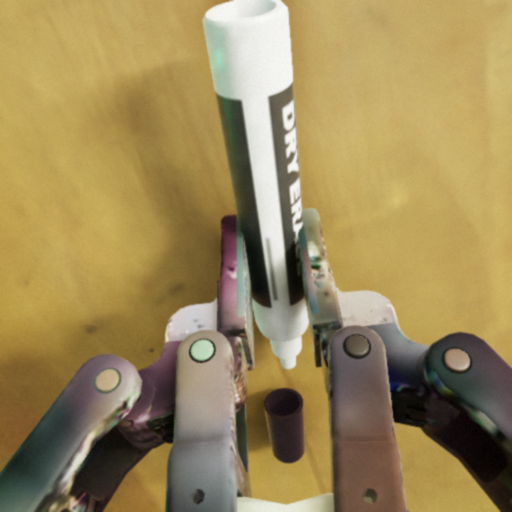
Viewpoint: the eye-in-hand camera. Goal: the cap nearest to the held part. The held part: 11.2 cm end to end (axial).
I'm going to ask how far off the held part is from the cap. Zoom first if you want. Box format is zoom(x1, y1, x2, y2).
zoom(210, 260, 400, 450)
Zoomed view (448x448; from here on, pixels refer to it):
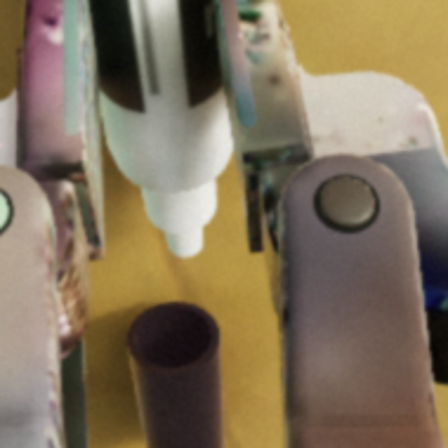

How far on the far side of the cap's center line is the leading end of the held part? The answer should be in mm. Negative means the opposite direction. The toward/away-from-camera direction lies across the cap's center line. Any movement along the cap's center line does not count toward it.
-2.2

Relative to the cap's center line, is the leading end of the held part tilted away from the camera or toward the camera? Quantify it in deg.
Away, 8 degrees

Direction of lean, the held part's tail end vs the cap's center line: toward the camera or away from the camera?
Toward

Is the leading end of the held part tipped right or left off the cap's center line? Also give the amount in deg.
Right, 1 degree

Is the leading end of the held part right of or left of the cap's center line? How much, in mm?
Right, 3.2 mm

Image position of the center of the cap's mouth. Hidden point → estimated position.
[173, 336]

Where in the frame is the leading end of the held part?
[185, 243]

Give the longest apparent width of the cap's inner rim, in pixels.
76 px

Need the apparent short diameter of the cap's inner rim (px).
58 px

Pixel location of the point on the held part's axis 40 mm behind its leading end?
[159, 38]

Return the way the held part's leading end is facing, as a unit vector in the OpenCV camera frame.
[0.12, 0.76, 0.64]

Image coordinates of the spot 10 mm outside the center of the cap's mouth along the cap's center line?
[168, 290]

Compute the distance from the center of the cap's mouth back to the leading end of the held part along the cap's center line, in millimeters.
21.3 mm

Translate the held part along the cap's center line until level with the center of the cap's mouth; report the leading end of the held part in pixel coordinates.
[195, 345]

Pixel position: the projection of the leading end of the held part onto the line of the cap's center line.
[161, 234]
